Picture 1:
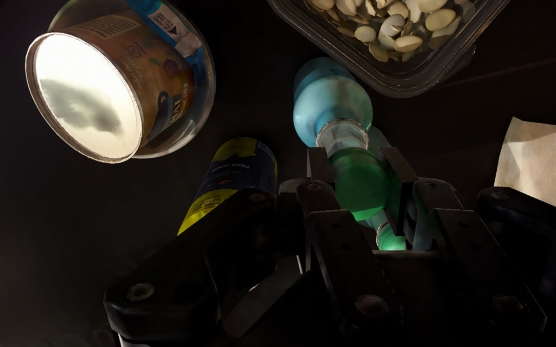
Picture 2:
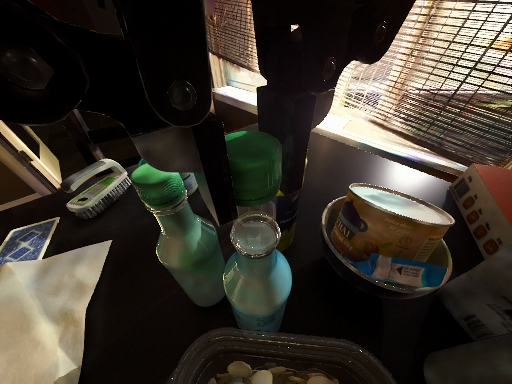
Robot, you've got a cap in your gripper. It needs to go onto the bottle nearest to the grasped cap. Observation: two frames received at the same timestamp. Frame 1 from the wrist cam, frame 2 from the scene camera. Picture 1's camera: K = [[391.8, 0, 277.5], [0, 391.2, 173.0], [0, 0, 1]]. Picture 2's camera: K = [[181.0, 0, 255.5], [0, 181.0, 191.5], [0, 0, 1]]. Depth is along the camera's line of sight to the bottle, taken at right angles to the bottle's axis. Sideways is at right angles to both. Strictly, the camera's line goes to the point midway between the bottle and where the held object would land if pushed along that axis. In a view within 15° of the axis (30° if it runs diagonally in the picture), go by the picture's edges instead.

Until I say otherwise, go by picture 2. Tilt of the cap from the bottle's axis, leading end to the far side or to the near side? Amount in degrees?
0 deg
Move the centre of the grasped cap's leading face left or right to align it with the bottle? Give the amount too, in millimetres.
Right, 1.3 mm
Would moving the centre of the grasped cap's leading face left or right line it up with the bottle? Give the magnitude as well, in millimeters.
Right, 1.3 mm
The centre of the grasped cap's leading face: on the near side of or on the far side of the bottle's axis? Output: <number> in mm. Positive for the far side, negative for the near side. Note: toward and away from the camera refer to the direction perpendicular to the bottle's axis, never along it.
1.9
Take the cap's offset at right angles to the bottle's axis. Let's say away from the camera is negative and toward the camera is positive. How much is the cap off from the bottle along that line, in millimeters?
-1.9 mm
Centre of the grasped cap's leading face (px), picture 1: [351, 173]
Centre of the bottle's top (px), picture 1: [346, 157]
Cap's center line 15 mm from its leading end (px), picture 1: [357, 189]
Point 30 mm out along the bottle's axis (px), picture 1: [357, 186]
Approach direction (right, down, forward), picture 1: [0.03, -0.41, 0.91]
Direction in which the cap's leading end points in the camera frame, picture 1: [0.01, -0.41, 0.91]
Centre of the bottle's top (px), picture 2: [254, 209]
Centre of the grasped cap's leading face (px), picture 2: [249, 185]
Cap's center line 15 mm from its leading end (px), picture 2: [247, 154]
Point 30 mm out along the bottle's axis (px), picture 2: [251, 151]
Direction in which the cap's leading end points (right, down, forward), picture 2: [0.04, 0.74, 0.67]
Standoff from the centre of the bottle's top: 12.9 mm
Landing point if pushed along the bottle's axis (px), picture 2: [251, 207]
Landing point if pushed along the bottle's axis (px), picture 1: [347, 162]
